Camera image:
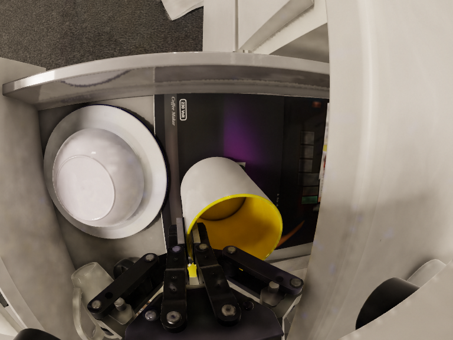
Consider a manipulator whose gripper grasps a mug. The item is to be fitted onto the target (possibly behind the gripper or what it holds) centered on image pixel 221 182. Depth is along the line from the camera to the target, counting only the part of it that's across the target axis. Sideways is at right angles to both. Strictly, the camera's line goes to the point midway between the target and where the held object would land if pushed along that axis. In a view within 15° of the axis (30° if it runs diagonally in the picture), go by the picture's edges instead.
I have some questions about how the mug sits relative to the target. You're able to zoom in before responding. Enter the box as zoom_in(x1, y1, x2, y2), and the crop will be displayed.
zoom_in(90, 50, 360, 320)
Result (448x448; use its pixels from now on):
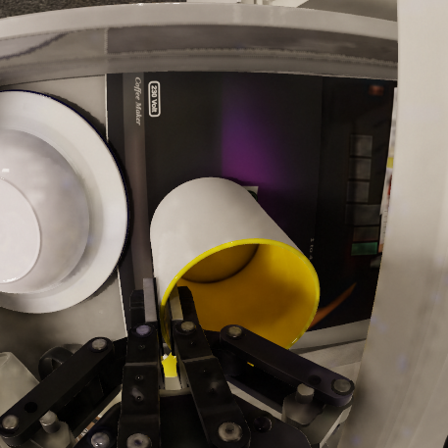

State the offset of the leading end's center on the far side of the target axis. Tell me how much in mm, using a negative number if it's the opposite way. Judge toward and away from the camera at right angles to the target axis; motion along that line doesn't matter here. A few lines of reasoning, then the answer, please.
Leading end at (206, 230), target at (218, 220)
Gap along the axis ≈ 6.1 mm
Pushed straight on, it lands at (205, 227)
Its miss has a component of 1.9 px away from the camera
Scale that way ≈ 1.3 px/mm
Offset = 1.9 / 1.3 = 1.5 mm
So: 1.5

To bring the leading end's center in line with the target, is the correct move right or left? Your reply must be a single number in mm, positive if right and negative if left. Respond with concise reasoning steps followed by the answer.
Leading end at (206, 230), target at (218, 220)
Gap along the axis ≈ 6.1 mm
Pushed straight on, it lands at (205, 227)
Its miss has a component of 14.8 px left
Scale that way ≈ 1.39 px/mm
Offset = 14.8 / 1.39 = 10.6 mm
So: 10.6

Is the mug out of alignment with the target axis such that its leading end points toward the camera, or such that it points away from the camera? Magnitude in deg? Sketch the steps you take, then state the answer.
If it were straight, the mug would be seen about 22° from end-on
It's seen about 27° from end-on
Its back end leans 27 - 22 = 5° away from the camera, so its leading end points toward the camera
So: Toward, 5°

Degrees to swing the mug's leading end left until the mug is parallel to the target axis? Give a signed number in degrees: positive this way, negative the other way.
-1

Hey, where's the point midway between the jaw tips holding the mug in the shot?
(160, 293)

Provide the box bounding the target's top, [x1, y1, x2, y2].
[104, 73, 322, 345]

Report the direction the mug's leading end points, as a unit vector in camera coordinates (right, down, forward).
[-0.23, -0.35, 0.91]

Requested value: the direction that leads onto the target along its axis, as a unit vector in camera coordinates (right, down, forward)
[-0.18, -0.26, 0.95]

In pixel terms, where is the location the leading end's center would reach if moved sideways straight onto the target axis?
(219, 222)
